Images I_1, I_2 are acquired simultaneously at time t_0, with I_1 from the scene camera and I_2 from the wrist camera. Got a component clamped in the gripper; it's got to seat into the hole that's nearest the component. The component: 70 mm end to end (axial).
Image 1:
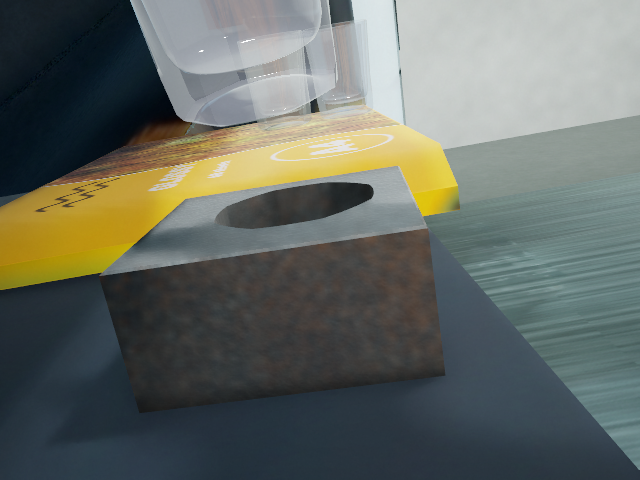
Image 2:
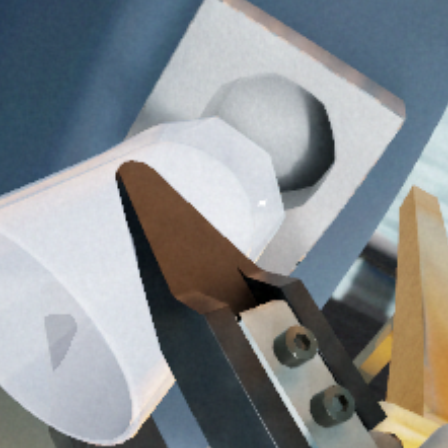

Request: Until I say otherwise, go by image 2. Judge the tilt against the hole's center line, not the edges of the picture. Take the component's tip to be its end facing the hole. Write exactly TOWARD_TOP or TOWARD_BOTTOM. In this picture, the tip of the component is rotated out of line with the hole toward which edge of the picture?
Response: TOWARD_TOP
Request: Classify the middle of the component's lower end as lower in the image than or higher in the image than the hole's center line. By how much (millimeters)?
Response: 5.1 mm lower
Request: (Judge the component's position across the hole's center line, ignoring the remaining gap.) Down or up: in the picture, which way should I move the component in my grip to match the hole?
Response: up
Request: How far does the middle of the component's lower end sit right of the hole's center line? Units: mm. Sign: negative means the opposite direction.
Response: -5.9
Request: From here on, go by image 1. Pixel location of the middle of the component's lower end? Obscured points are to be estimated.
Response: [261, 97]
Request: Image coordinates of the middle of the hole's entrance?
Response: [294, 202]
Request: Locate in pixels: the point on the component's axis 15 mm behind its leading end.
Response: [245, 38]
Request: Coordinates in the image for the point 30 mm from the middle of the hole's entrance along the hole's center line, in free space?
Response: [274, 94]
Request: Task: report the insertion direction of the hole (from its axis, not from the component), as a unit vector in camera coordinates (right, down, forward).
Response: [0.17, 0.94, 0.29]
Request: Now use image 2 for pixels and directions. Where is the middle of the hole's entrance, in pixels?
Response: [263, 145]
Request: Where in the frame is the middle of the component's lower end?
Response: [213, 186]
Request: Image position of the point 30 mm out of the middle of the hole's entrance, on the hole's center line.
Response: [235, 170]
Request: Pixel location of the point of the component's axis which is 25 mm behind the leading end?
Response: [161, 231]
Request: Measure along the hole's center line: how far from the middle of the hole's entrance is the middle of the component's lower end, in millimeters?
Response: 30.1 mm
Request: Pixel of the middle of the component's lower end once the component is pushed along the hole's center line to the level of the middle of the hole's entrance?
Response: [244, 159]
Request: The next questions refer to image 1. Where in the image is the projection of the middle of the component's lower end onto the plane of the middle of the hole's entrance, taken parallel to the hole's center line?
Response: [283, 210]
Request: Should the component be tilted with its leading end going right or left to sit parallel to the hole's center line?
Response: left
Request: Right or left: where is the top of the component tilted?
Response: left
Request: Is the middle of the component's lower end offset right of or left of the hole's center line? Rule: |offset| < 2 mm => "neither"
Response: left
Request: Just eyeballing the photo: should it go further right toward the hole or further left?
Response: It should go further right.
